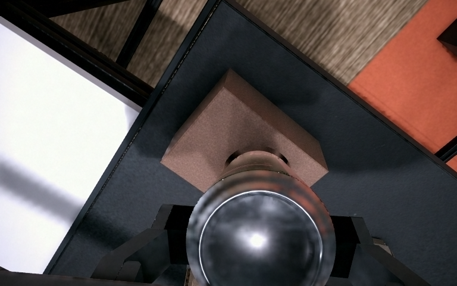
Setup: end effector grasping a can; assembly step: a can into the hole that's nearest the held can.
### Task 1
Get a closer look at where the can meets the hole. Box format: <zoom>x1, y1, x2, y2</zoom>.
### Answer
<zoom>140, 56, 370, 286</zoom>
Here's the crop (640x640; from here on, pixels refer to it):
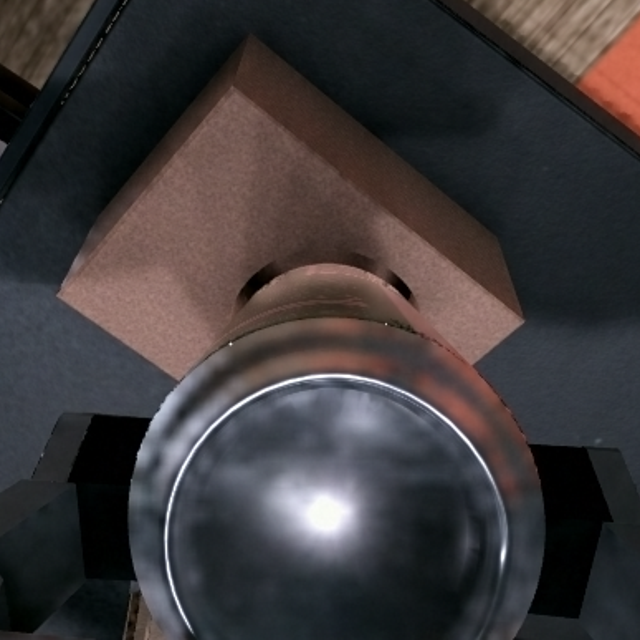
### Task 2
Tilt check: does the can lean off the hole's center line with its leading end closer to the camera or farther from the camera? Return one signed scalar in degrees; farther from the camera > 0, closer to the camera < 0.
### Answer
26
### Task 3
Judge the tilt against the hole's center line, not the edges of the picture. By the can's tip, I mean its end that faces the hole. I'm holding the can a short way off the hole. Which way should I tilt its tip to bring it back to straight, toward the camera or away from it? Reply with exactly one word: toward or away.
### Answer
toward
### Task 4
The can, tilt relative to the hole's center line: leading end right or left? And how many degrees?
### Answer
0°
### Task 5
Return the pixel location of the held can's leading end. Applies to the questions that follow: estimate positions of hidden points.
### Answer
[327, 360]
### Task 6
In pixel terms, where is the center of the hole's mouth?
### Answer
[325, 334]
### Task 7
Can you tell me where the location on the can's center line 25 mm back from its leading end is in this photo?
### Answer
[327, 377]
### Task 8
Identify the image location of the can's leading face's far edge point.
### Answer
[325, 457]
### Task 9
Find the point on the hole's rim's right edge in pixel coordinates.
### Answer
[423, 337]
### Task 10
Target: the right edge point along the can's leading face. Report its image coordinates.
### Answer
[426, 363]
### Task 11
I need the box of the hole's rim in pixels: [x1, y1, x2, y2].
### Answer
[229, 249, 424, 412]
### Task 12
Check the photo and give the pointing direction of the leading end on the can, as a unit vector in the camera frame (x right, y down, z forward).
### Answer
[0.08, -0.03, 1.00]
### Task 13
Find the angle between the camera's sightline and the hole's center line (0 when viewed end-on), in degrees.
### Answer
34
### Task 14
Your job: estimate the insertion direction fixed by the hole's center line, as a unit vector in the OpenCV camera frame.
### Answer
[0.09, -0.47, 0.88]
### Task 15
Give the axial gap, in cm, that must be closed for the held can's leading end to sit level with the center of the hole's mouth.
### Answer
1.20 cm
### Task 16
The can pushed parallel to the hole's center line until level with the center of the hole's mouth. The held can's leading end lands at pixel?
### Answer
[327, 335]
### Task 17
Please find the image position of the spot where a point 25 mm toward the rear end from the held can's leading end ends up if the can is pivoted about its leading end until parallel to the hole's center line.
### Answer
[326, 421]
